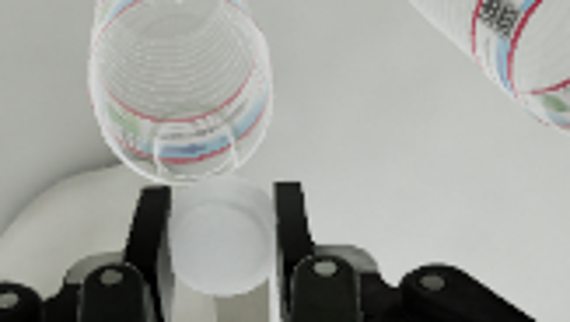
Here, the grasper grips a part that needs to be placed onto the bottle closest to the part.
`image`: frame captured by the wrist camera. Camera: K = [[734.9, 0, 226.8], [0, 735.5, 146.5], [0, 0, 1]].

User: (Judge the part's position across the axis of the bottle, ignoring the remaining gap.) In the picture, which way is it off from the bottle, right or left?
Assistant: right
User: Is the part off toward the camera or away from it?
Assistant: away
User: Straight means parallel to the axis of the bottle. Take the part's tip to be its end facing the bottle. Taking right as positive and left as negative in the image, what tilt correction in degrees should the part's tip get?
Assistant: -6.4°
